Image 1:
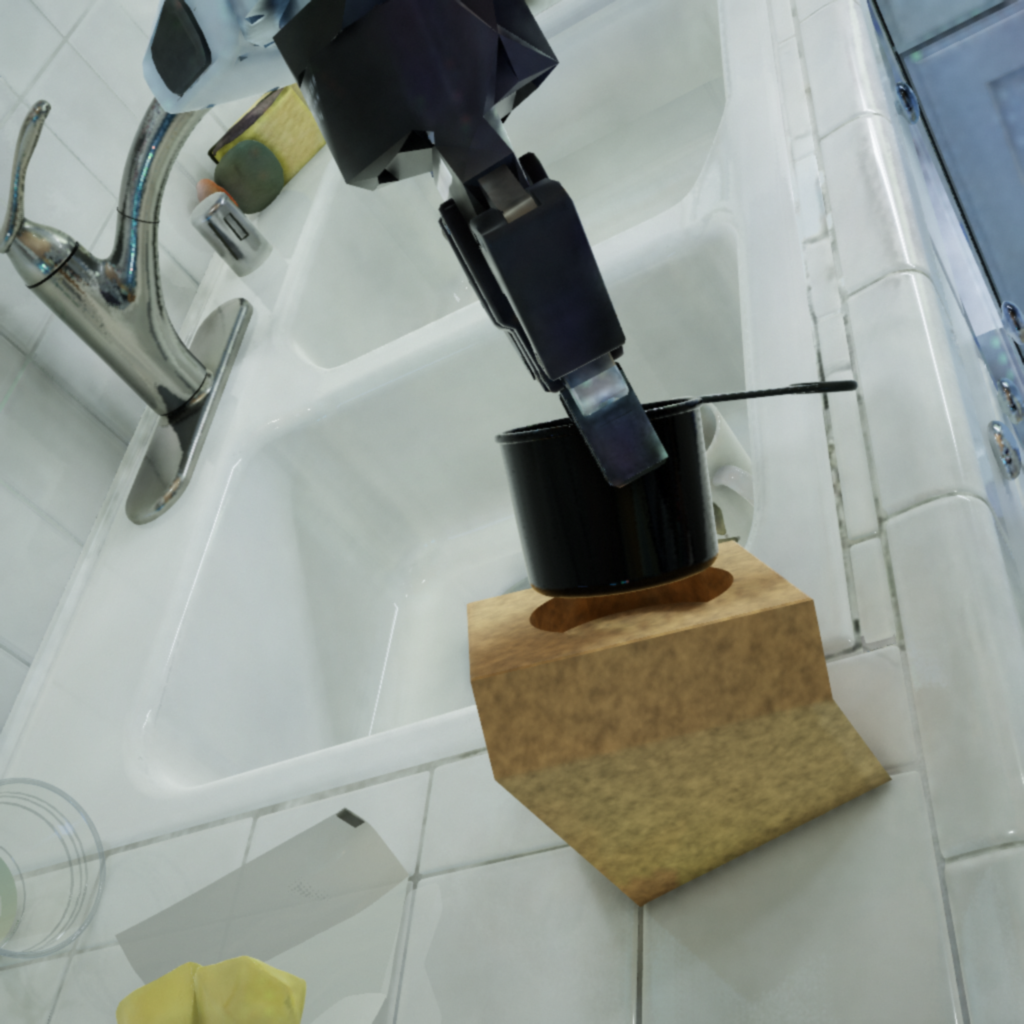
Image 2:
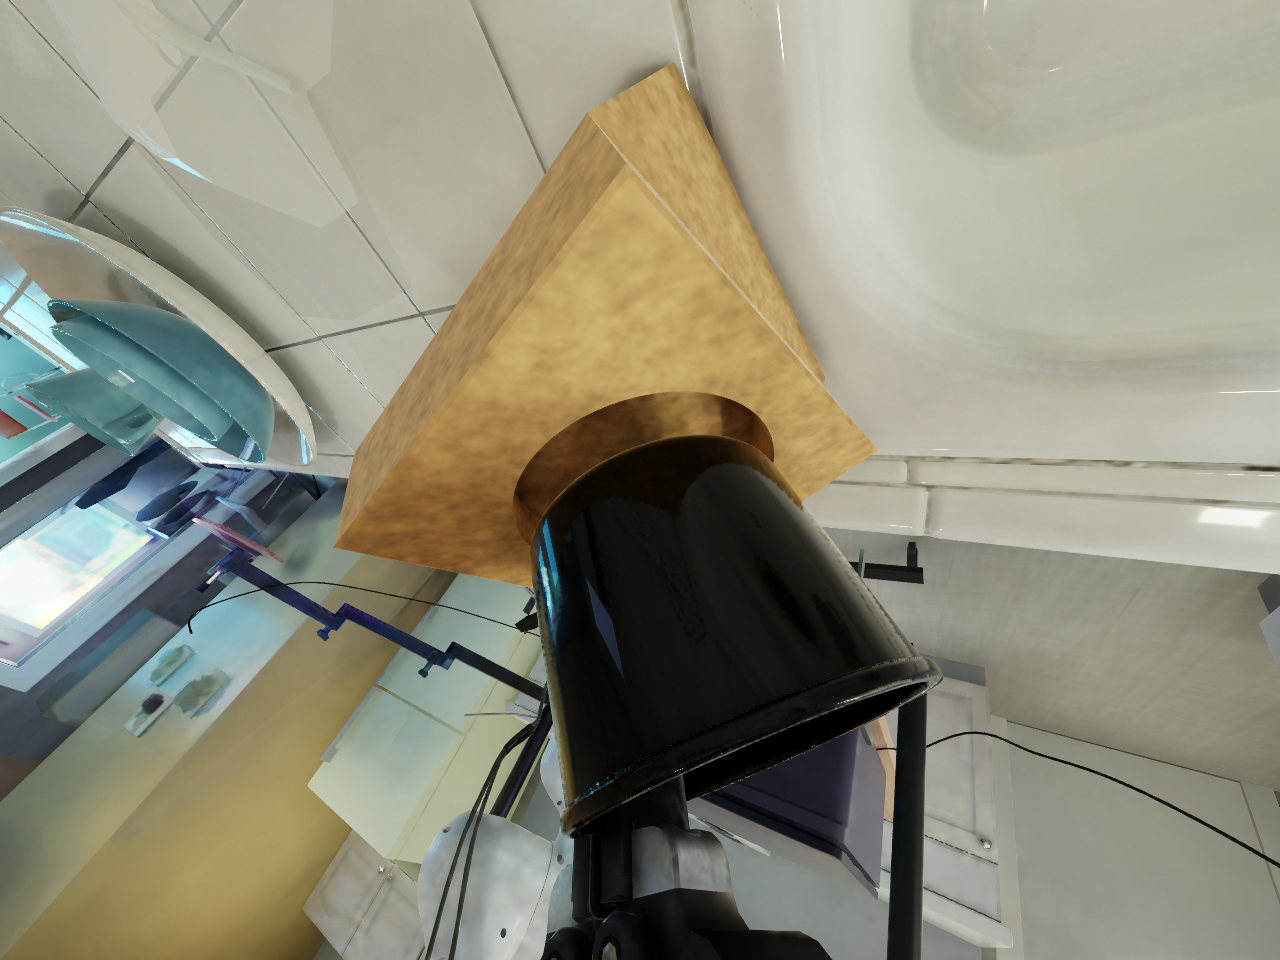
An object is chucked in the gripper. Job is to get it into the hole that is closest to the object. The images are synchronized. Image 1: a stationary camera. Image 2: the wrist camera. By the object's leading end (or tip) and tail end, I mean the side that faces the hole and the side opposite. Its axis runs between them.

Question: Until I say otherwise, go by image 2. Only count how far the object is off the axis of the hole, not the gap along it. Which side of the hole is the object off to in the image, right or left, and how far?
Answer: Left, 0.6 mm

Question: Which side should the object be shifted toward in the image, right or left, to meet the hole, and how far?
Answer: Right, 0.6 mm

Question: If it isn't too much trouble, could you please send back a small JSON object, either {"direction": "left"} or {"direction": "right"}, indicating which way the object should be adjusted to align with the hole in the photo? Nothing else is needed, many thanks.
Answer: {"direction": "right"}

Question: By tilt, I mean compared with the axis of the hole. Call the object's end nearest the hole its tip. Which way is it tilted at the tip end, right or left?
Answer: left

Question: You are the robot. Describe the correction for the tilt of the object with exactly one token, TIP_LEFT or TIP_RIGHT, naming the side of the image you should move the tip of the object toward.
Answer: TIP_RIGHT

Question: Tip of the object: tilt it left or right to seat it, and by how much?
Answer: Right by 4°
